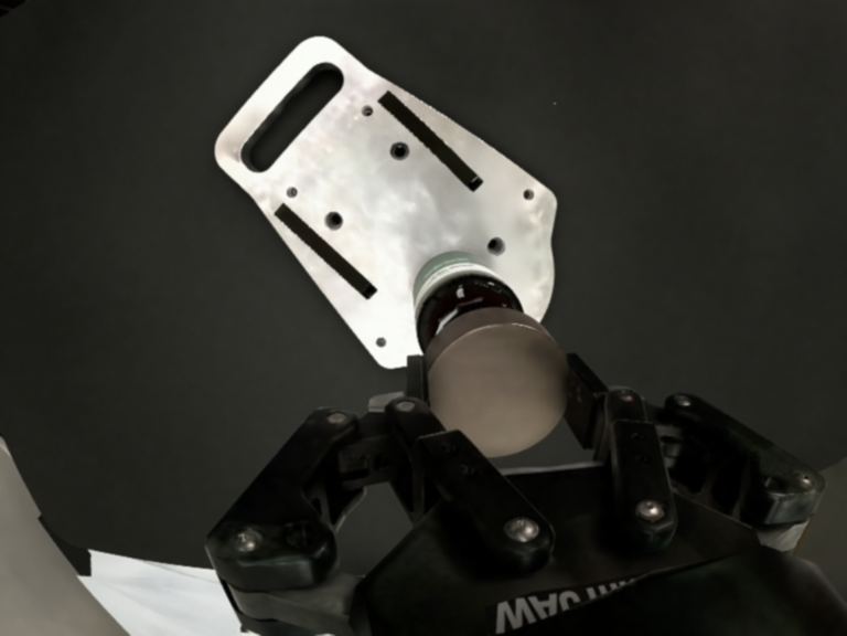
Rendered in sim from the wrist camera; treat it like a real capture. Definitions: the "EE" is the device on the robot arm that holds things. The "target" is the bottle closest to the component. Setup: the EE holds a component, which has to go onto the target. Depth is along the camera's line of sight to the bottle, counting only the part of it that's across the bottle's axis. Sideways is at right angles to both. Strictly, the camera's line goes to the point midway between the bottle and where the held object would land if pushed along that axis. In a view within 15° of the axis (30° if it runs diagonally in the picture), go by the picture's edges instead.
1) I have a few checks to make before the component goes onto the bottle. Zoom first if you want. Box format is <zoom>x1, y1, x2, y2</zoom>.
<zoom>350, 180, 640, 470</zoom>
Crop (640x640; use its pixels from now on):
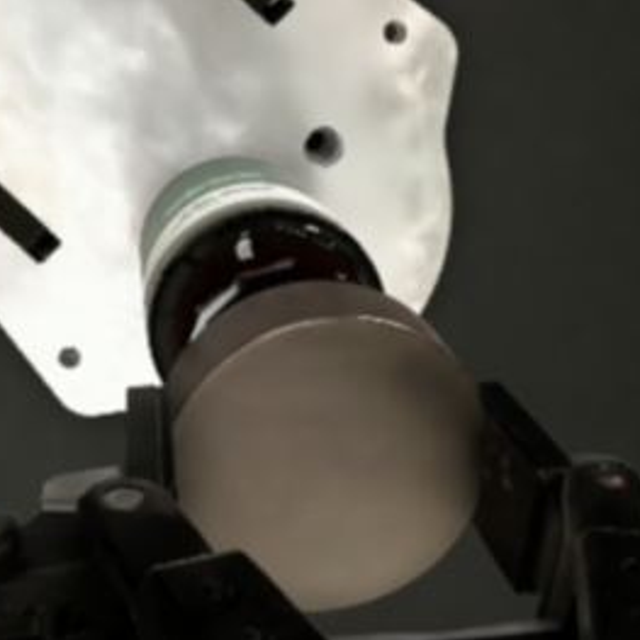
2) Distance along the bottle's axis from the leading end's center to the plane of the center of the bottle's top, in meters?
0.0549 m
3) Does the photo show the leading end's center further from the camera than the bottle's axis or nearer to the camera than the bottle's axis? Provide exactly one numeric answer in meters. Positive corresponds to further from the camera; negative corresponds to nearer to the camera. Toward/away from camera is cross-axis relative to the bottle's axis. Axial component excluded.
-0.0114
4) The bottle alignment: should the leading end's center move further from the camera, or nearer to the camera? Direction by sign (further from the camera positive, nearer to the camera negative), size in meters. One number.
0.0114
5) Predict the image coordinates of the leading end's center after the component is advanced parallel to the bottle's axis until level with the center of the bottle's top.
(266, 326)
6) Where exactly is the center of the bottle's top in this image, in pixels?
(287, 366)
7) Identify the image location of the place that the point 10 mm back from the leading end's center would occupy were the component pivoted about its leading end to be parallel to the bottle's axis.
(323, 452)
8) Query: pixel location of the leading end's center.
(311, 427)
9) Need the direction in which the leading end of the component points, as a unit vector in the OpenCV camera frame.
[-0.02, -0.33, 0.94]
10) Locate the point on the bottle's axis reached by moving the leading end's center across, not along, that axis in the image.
(337, 477)
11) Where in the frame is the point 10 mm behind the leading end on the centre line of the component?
(321, 454)
